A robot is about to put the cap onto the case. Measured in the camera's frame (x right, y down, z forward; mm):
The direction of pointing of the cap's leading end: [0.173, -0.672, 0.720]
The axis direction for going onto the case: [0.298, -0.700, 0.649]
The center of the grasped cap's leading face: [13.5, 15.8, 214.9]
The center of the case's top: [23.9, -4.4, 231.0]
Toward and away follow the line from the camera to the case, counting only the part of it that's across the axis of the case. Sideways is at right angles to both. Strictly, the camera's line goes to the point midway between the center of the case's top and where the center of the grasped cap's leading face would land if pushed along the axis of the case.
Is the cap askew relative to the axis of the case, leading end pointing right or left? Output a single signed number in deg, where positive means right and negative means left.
-6.6

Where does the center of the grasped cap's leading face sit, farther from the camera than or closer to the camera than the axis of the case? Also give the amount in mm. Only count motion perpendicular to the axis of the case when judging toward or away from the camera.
Farther, 2 mm

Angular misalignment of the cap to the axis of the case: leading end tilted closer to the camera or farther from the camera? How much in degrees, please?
Farther, 5.2 degrees

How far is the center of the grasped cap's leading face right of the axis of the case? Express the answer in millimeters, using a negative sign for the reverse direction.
-2
